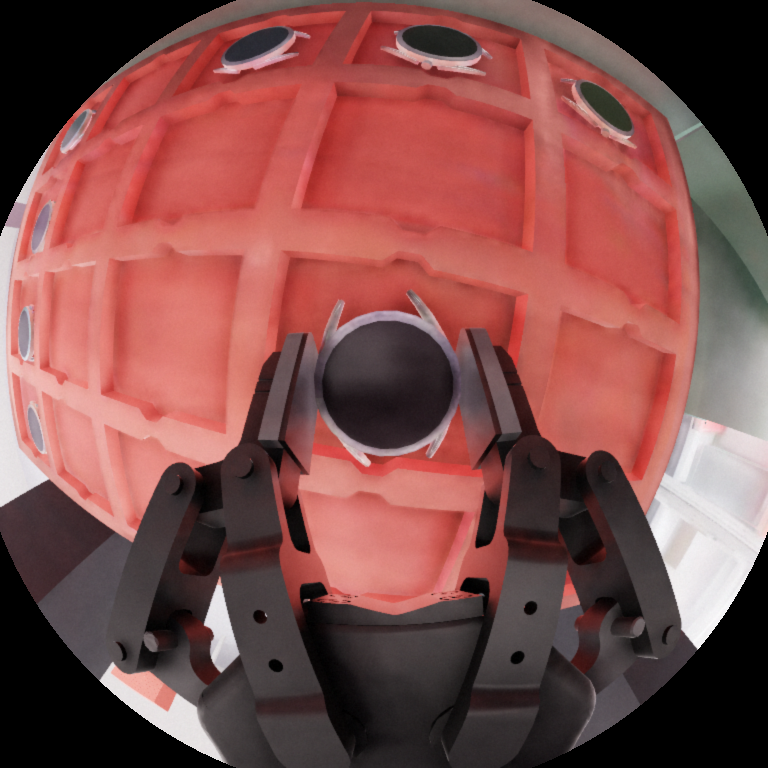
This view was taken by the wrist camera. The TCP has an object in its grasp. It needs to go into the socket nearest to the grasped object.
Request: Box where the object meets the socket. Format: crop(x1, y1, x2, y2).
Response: crop(220, 140, 680, 600)
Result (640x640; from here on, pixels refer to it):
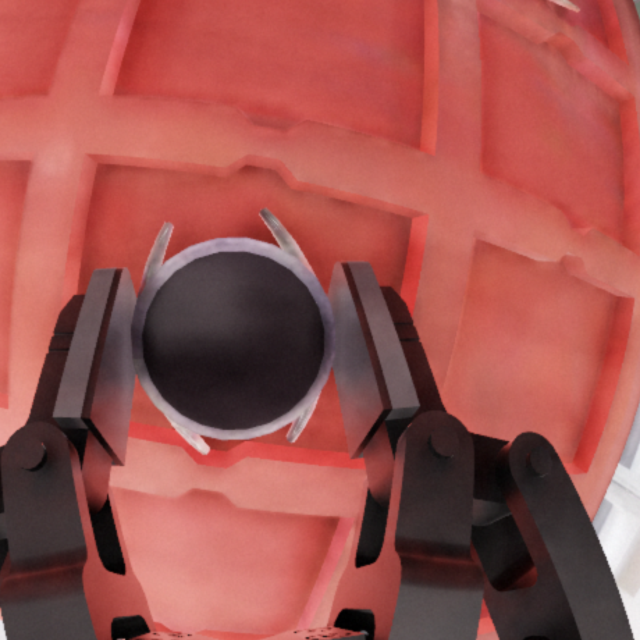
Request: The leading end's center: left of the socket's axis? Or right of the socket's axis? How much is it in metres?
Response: Left, 0.0011 m
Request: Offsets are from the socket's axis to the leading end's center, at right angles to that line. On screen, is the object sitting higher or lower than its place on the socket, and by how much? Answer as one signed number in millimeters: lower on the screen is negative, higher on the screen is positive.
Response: -4.1 mm
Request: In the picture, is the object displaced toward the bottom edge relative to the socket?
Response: Yes
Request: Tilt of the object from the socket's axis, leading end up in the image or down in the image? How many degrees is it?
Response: Up, 1 deg
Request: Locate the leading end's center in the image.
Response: [232, 335]
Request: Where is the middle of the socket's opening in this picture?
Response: [237, 318]
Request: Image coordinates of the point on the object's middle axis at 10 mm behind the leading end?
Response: [233, 344]
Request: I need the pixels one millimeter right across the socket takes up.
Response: 4.1
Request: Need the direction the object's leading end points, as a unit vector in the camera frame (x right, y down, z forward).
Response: [-0.01, -0.19, 0.98]
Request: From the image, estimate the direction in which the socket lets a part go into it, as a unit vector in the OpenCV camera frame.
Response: [0.00, -0.18, 0.98]
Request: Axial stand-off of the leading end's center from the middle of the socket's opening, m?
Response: Hard to tell when looking along the axis: roughly 0.0000 to 0.0060 m. A side view would settle it.
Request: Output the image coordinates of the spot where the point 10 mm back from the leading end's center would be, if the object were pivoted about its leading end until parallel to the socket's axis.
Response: [233, 343]
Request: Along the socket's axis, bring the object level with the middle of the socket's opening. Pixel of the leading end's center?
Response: [232, 334]
